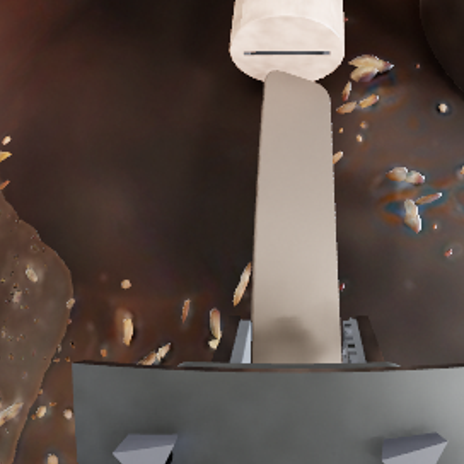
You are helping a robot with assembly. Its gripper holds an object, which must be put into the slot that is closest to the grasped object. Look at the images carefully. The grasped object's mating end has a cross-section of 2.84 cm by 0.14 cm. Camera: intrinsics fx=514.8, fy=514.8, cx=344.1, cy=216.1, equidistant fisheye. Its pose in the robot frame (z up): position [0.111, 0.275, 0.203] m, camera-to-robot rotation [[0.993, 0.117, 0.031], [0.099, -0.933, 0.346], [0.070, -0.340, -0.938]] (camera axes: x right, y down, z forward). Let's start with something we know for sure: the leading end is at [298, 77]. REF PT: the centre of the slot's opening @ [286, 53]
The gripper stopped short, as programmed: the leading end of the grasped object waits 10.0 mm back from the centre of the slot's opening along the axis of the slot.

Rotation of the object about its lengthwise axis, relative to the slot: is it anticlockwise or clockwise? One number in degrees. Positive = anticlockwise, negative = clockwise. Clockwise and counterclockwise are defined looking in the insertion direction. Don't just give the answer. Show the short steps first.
Across its leading end, its midline runs from [272, 68] to [322, 85]
Matched to the slot, that would run from [270, 77] to [326, 77]
So it's rolled about 27° clockwise
So: -27
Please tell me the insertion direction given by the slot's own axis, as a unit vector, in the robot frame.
[-0.13, 0.99, 0.00]
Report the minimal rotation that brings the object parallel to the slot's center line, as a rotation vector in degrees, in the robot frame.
[7, 1, 0]
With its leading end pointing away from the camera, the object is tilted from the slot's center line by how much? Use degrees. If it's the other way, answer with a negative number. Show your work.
If it were straight, the object would be seen about 55° from end-on
It's seen about 48° from end-on
Its back end leans 55 - 48 = 7° nearer to the camera, so its leading end points further from the camera
So: +7
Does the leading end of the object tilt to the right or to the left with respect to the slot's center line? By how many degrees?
0°
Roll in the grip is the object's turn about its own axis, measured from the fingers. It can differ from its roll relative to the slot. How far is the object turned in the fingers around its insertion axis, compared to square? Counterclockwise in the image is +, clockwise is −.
-27°
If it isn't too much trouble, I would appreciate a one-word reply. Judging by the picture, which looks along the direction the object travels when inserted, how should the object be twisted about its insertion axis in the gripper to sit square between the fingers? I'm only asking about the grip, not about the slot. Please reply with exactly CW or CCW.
CCW
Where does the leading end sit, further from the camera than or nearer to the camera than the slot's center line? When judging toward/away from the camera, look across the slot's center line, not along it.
further
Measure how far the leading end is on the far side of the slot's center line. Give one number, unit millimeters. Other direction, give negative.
+2.6
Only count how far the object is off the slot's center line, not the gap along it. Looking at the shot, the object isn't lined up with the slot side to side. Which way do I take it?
Left
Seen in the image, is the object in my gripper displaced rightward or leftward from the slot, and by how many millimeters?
Rightward, 4.8 mm
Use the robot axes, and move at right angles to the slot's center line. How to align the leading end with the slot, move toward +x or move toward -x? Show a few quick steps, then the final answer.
Move to the right ≈ -4.8 mm, along [0.99, 0.13, -0.03]
Move further from the camera ≈ -2.6 mm, along [-0.03, 0.00, -1.00]
x: -4.8 × 0.99 + -2.6 × -0.03 = -4.7 mm
So: -x
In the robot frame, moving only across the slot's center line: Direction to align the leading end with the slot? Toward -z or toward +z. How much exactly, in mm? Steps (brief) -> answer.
Move to the right ≈ -4.8 mm, along [0.99, 0.13, -0.03]
Move further from the camera ≈ -2.6 mm, along [-0.03, 0.00, -1.00]
z: -4.8 × -0.03 + -2.6 × -1.0 = 2.7 mm
So: 2.7 mm +z
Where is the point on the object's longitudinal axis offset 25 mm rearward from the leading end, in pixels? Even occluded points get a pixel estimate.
[297, 127]
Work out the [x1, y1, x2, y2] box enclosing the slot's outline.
[250, 51, 323, 55]
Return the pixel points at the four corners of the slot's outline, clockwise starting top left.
[250, 51], [323, 51], [323, 54], [250, 55]
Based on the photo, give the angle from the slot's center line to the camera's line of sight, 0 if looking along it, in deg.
52
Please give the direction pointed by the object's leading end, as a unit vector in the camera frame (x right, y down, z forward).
[-0.04, -0.89, 0.45]
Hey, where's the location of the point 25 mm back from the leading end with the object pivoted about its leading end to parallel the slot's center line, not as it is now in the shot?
[297, 131]
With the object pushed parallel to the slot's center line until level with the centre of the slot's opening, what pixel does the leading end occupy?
[298, 57]
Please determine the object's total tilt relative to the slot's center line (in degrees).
7
